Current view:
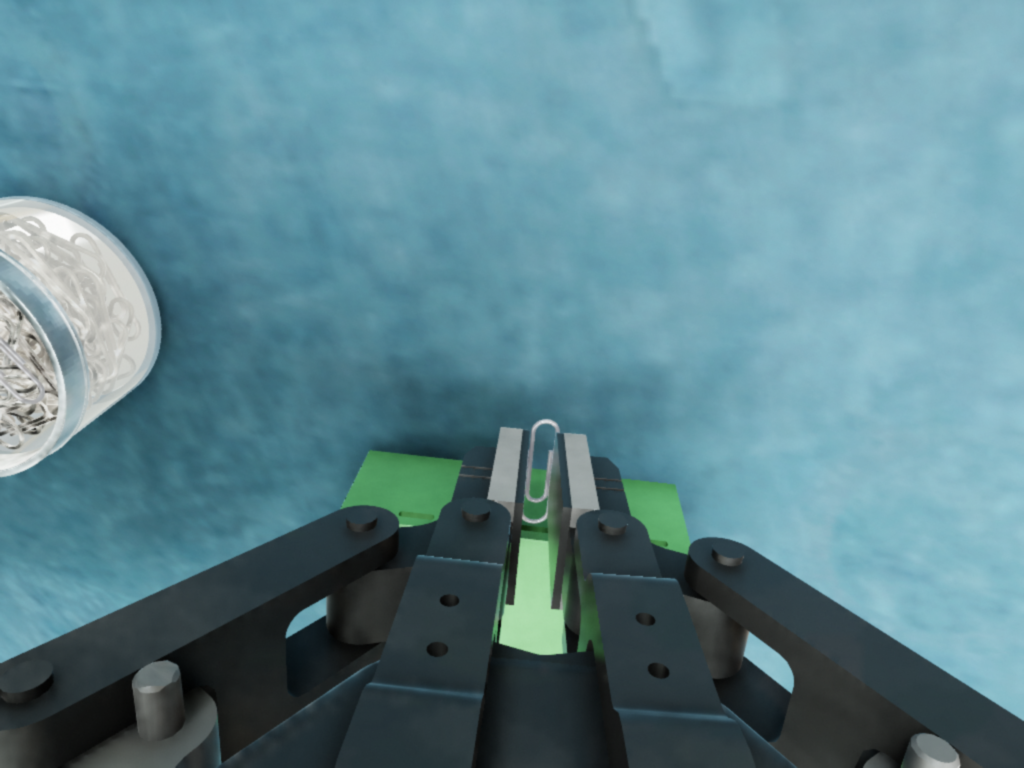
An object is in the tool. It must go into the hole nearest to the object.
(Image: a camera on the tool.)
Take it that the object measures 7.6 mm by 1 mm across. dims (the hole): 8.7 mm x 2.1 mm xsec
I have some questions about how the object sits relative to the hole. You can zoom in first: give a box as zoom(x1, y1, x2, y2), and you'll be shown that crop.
zoom(430, 420, 600, 590)
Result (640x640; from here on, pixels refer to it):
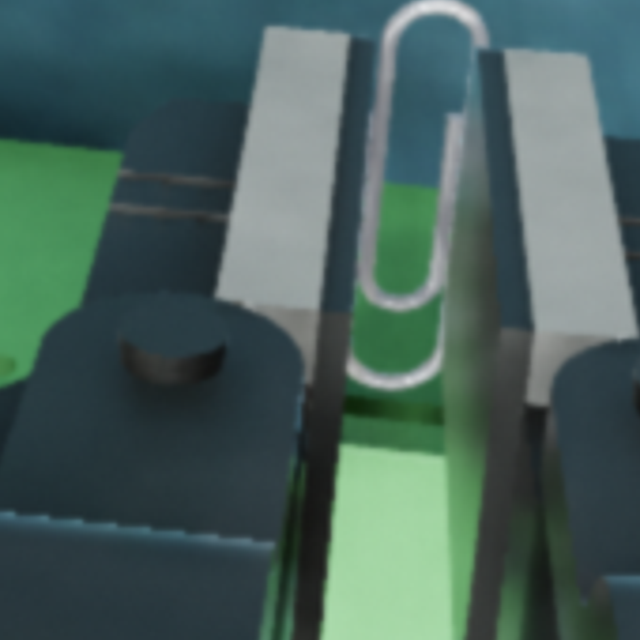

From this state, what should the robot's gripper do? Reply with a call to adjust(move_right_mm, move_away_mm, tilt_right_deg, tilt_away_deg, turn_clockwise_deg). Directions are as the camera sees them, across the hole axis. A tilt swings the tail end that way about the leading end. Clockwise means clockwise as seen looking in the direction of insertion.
adjust(0.0, -0.2, 1, 0, 8)

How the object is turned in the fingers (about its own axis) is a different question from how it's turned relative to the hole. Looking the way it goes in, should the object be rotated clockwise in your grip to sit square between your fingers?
Yes

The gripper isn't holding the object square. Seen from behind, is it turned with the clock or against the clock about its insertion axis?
It's turned against the clock.

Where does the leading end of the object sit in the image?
[389, 388]

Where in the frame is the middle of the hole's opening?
[387, 409]

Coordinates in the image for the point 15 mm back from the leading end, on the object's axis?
[410, 193]

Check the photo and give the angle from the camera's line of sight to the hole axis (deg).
53

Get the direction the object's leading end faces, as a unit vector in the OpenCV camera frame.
[-0.07, 0.90, 0.44]

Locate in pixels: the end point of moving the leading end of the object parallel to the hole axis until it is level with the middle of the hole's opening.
[387, 407]
